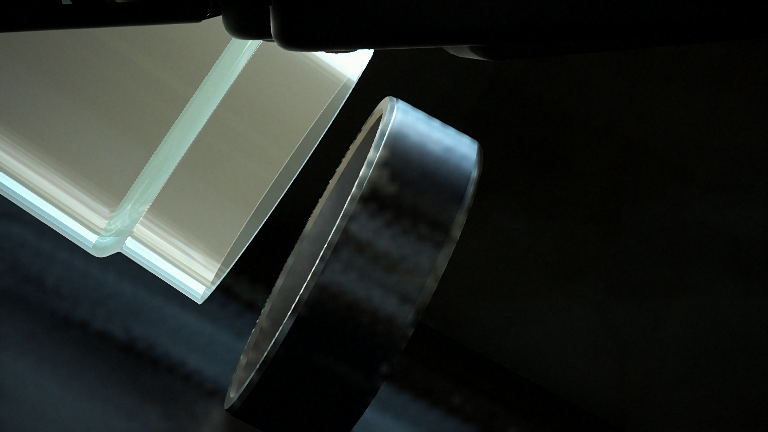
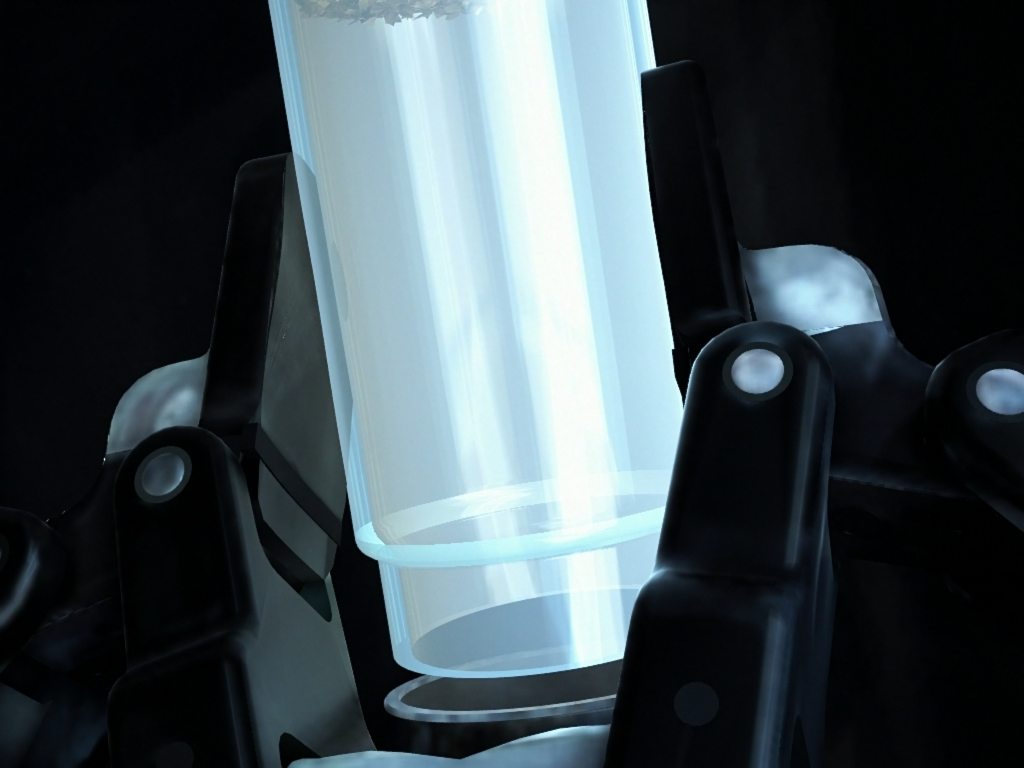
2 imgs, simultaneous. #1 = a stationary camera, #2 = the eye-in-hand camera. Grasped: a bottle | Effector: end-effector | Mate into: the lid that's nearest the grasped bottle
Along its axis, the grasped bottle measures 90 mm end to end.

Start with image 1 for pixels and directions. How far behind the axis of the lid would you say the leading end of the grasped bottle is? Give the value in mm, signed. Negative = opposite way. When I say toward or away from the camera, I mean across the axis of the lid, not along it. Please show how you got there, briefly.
Image 1: leading end at [286, 176], lid at [306, 252]
Image 2: leading end at [554, 627], lid at [561, 672]
Let g be the gap along the axis, d the offset away from image 1's camera, and s the offset downward in image 1
s ≈ -7.2 mm
In image 1 it looks 6.6 mm out along the axis: 1.0 g + 0.08 d = 6.6
In image 2 it looks 0.0 mm across the axis (right is positive): 1.0 d + 0.08 s = 0.0
Solving: g = 6.6 mm, d = 0.6 mm
=> 0.6
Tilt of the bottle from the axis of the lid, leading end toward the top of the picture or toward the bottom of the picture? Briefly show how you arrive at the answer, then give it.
Leading end at [286, 176]
20 mm back along its center line: [152, 83]
If it were straight, that would be at [143, 99]
The difference has a component of 18.2 px toward the top of the picture
At about 8.13 px/mm, that's 18.2 / 8.13 = 2.2 mm
Its back end leans asin(2.2 / 20) = 6° that way, so its leading end points toward the bottom of the picture
=> Down
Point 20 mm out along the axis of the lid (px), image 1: [163, 176]
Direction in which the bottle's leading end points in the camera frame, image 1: [0.82, 0.56, 0.11]
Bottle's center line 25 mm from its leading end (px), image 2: [521, 418]
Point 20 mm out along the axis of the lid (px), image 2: [537, 512]
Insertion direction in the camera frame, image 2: [0.14, 0.99, -0.07]
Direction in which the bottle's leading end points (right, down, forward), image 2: [0.16, 0.99, 0.04]
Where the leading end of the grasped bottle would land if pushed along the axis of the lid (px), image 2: [562, 683]
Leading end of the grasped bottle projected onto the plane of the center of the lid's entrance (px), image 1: [333, 200]
